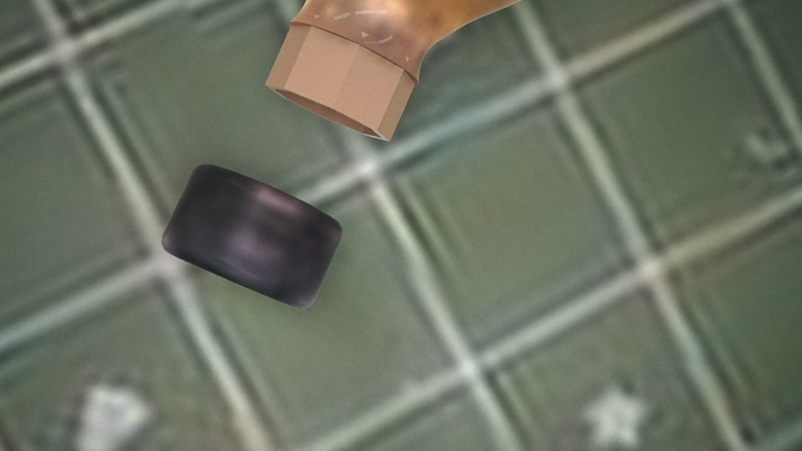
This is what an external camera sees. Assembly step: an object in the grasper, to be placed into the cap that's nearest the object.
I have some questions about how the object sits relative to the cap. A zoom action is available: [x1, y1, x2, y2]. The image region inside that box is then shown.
[110, 0, 480, 370]
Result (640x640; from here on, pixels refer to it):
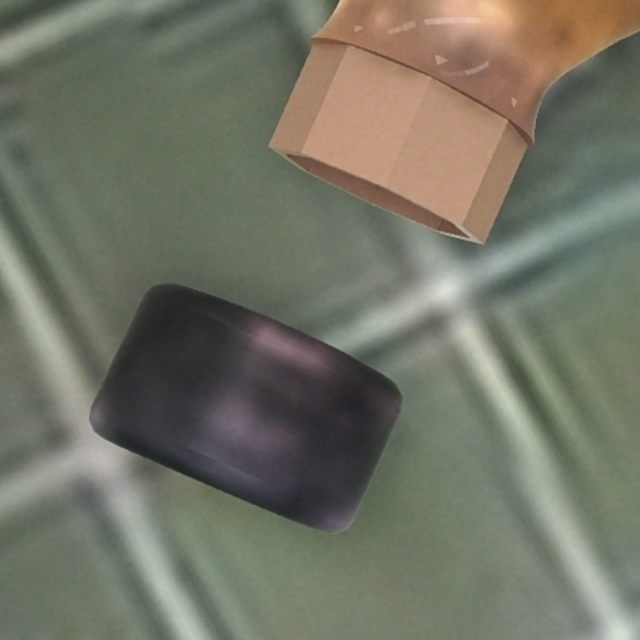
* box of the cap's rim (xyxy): [165, 283, 391, 386]
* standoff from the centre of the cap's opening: 17.2 mm

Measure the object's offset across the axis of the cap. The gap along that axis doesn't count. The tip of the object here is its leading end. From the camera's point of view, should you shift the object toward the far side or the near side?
The far side

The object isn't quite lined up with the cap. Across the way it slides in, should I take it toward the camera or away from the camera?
away
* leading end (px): (376,196)
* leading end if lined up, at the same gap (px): (345,191)
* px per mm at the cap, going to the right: 9.4
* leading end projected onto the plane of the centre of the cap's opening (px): (310,345)
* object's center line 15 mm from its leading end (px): (435,67)

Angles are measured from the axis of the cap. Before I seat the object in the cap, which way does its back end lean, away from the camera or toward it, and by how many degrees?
Toward the camera, by 5 degrees.
